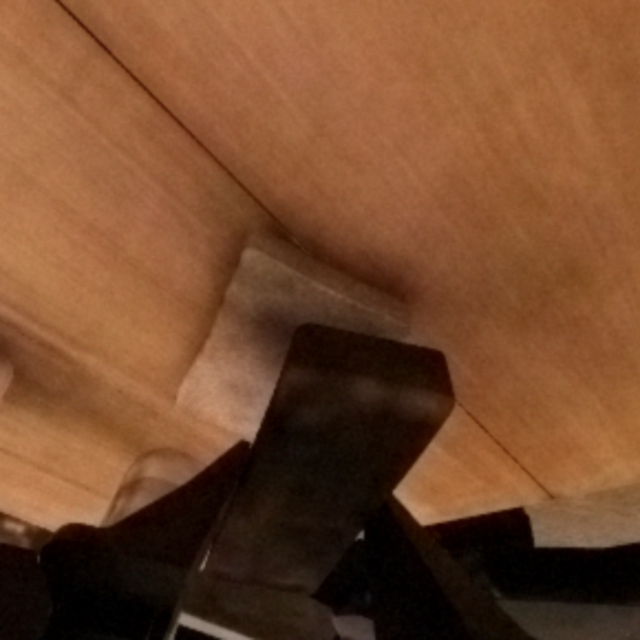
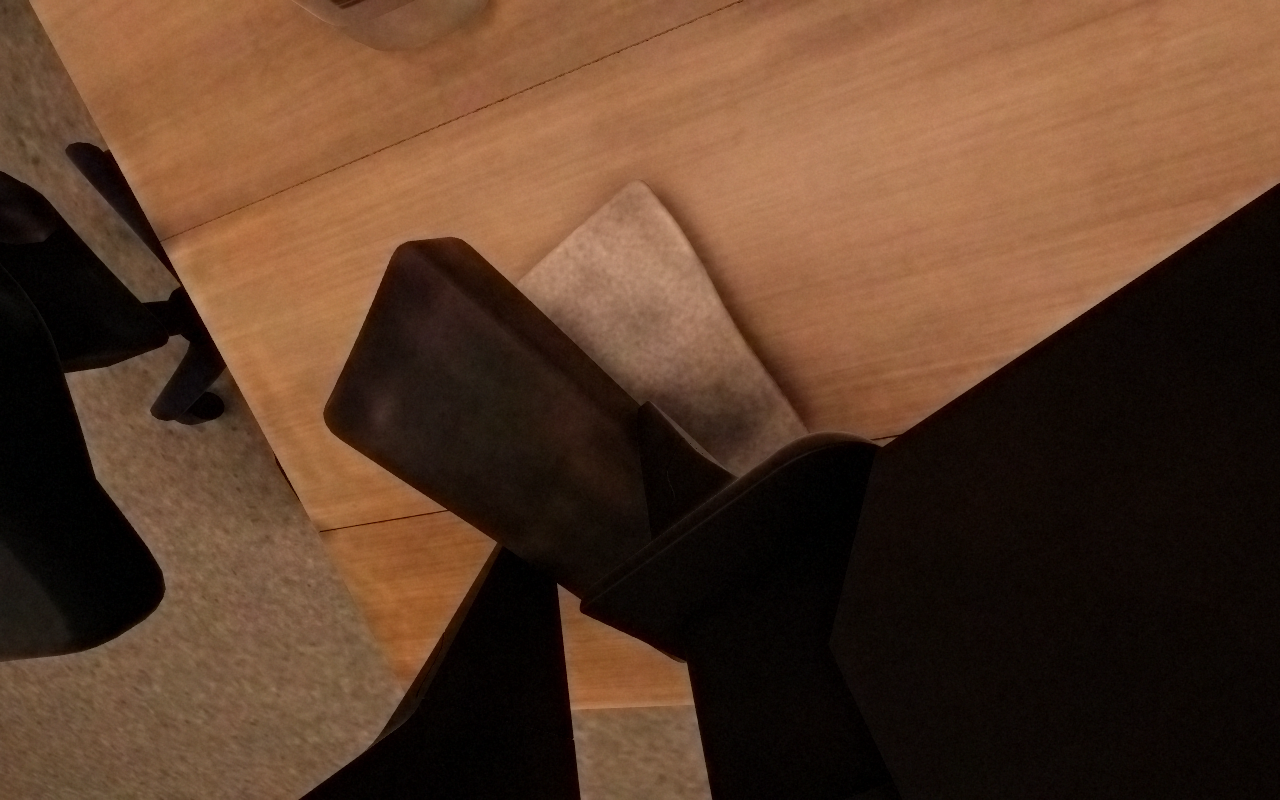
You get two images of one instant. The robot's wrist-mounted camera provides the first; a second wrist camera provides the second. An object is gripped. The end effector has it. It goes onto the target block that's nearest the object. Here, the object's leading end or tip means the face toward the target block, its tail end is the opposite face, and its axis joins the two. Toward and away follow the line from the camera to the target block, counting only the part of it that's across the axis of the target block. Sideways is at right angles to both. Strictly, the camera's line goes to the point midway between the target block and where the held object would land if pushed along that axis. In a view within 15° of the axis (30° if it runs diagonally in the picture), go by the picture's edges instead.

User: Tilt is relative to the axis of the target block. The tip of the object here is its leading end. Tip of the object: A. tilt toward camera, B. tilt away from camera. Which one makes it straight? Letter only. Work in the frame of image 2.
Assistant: B

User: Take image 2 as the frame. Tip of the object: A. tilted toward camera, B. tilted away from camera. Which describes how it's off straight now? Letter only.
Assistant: A

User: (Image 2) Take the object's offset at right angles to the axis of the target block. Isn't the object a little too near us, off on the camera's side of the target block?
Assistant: No

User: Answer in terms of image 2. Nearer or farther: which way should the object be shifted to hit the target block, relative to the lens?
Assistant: Nearer

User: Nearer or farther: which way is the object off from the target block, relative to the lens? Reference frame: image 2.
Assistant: Farther

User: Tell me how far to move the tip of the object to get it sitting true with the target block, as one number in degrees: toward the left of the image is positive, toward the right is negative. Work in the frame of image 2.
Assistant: -11°

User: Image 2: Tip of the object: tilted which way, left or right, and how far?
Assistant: 11° to the left

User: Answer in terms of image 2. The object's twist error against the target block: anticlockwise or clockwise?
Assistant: The twist error is anticlockwise.

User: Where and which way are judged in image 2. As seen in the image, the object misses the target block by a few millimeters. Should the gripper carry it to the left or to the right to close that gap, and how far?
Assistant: To the right, 7 mm

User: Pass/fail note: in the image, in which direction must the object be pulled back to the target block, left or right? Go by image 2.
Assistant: Right
